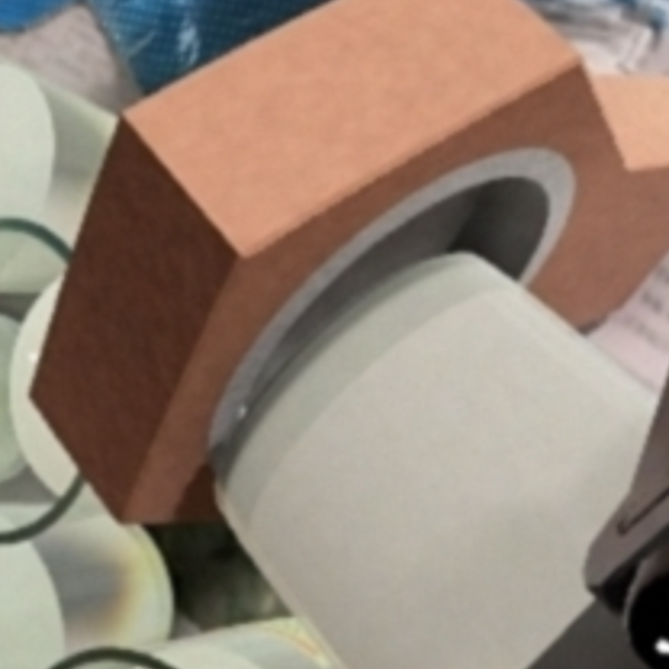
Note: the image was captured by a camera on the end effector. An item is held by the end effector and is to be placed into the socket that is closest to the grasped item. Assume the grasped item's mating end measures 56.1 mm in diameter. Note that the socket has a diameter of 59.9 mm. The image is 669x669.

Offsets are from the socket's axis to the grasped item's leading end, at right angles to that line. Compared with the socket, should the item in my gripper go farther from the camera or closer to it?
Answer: It should go farther from the camera.

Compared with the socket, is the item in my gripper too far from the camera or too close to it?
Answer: It's too close to the camera.

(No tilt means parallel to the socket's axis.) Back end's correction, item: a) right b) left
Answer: b

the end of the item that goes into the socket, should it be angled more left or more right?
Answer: right

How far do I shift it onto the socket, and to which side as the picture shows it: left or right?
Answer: 11.1 mm to the right

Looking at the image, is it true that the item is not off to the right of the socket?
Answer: Yes

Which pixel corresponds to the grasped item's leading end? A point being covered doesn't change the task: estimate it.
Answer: (349, 382)

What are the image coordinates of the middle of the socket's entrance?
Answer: (400, 327)

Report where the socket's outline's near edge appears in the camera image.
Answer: (353, 261)

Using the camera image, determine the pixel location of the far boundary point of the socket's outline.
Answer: (433, 373)

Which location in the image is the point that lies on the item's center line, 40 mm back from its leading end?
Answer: (537, 579)

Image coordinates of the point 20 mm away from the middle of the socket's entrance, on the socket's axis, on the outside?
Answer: (487, 423)

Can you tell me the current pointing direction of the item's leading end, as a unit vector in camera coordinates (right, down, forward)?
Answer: [-0.69, -0.71, 0.12]

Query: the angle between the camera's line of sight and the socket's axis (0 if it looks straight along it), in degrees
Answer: 70°

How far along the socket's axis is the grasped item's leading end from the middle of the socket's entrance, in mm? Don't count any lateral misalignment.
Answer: 2.2 mm

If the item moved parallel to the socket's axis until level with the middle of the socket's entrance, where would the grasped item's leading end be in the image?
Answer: (340, 371)
